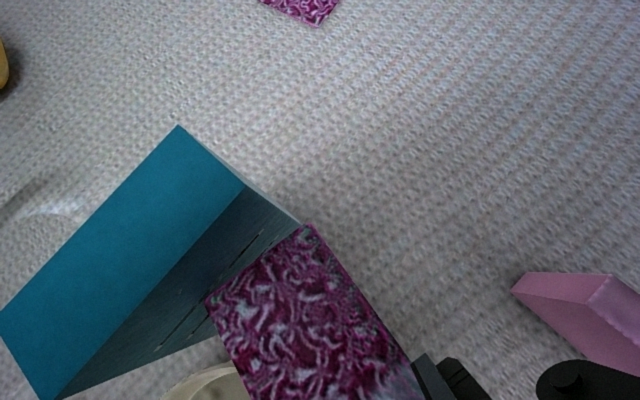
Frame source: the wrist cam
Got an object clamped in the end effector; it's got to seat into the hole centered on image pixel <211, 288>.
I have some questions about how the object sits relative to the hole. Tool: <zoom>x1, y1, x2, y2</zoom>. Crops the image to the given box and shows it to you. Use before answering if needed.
<zoom>60, 20, 440, 400</zoom>
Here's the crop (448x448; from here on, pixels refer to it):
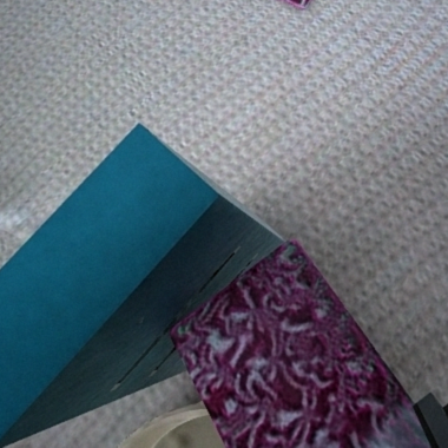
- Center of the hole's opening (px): x=178, y=316
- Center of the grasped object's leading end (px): x=230, y=283
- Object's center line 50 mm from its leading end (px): x=309, y=414
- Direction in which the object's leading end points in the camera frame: [-0.56, -0.74, 0.37]
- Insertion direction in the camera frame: [-0.74, -0.62, 0.27]
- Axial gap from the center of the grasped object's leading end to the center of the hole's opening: 5.7 mm
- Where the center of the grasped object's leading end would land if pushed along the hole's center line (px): x=220, y=273
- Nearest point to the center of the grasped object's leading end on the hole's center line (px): x=188, y=327
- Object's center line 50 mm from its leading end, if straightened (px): x=336, y=386
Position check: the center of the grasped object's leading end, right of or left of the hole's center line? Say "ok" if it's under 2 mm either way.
Right
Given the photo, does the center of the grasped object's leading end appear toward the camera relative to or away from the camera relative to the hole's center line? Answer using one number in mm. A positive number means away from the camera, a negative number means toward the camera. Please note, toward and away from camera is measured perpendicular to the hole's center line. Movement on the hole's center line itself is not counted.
-3.1
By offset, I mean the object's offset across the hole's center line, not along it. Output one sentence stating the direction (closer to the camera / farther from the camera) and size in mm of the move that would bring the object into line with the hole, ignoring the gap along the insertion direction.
Move it 3.1 mm farther from the camera.
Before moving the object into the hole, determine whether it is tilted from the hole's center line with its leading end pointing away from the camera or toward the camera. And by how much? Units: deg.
Away, 2°
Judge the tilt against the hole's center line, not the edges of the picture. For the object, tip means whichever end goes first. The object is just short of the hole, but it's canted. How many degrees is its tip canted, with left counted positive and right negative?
-14°
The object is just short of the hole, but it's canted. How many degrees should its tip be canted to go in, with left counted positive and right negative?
+14°
